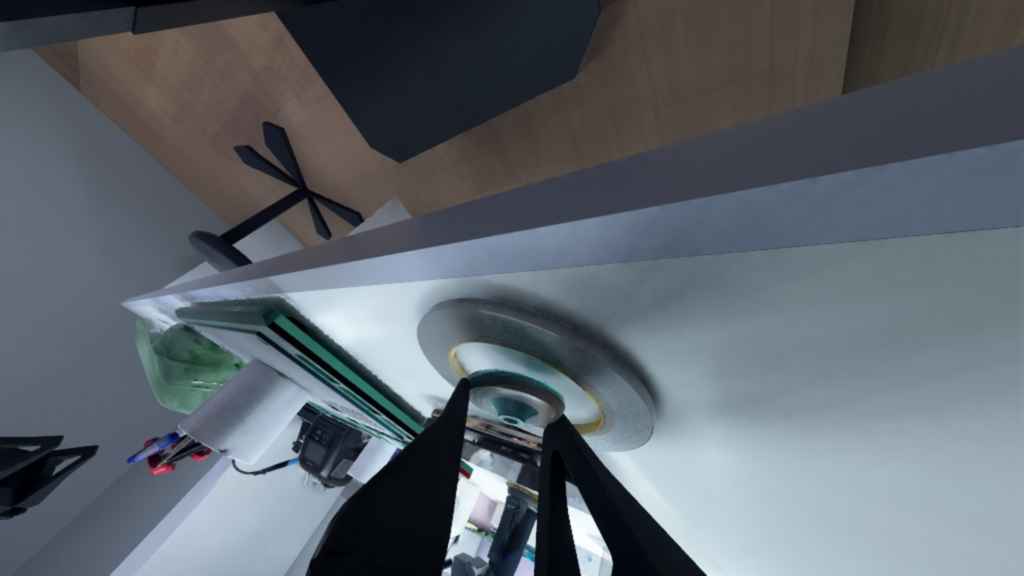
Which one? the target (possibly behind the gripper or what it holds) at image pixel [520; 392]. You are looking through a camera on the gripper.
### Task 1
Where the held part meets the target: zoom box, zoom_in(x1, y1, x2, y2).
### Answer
zoom_in(360, 150, 750, 540)
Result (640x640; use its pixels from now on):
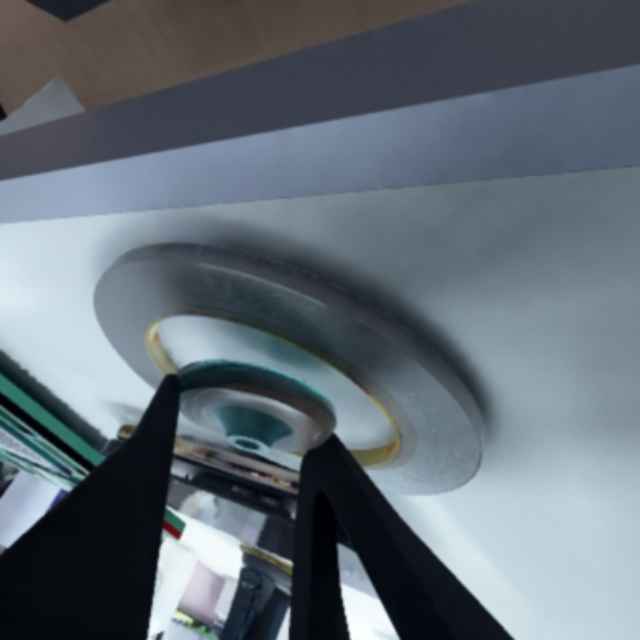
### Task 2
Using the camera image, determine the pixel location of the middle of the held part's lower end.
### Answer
(255, 391)
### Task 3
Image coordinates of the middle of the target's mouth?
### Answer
(263, 398)
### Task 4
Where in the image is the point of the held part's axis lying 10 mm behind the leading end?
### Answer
(247, 429)
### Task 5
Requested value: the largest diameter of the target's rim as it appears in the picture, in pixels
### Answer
273 px
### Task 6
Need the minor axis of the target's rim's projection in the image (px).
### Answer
101 px
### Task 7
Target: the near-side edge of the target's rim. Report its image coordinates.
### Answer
(288, 342)
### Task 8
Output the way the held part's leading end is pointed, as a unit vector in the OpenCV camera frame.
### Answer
[0.23, -0.75, 0.62]
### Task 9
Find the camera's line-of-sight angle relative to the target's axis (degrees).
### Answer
69°
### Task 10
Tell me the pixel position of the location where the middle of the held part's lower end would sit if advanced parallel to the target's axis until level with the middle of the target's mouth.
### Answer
(264, 372)
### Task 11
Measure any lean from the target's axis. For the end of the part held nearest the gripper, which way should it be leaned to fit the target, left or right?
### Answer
left
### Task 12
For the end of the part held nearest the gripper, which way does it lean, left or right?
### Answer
right
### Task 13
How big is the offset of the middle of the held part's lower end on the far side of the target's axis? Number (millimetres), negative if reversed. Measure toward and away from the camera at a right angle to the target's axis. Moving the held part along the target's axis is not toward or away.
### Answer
-18
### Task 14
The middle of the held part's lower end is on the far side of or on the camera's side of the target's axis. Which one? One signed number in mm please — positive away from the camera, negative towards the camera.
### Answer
-18
